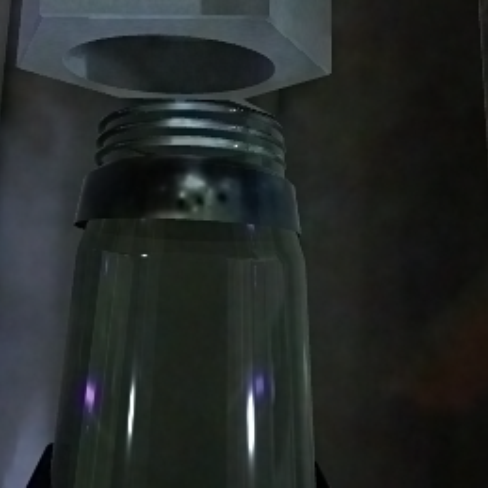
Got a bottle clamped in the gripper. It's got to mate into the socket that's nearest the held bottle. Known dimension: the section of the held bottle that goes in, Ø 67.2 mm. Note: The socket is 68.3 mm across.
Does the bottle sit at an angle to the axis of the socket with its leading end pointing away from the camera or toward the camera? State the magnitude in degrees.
11° away
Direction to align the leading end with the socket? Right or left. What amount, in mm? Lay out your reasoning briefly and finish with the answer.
Leading end at (190, 134), socket at (169, 71)
Gap along the axis ≈ 19.9 mm
Pushed straight in, it lands at (192, 77)
Its miss has a component of 23.4 px right
Scale that way ≈ 2.96 px/mm
Offset = 23.4 / 2.96 = 7.9 mm
=> 7.9 mm left
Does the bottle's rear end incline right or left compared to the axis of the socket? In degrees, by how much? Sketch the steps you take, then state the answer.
Leading end at (190, 134)
50 mm back along its center line: (183, 292)
If it were straight, that would be at (184, 288)
The difference has a component of 1.4 px left
At about 3.22 px/mm, that's 1.4 / 3.22 = 0.4 mm
Its rear end leans asin(0.4 / 50) = 0° that way
=> 0°
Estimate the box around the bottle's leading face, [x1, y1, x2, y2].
[97, 99, 285, 157]
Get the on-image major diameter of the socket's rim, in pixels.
212
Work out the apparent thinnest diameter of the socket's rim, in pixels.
58
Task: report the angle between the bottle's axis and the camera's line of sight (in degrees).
72
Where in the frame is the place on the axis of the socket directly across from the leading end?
(166, 130)
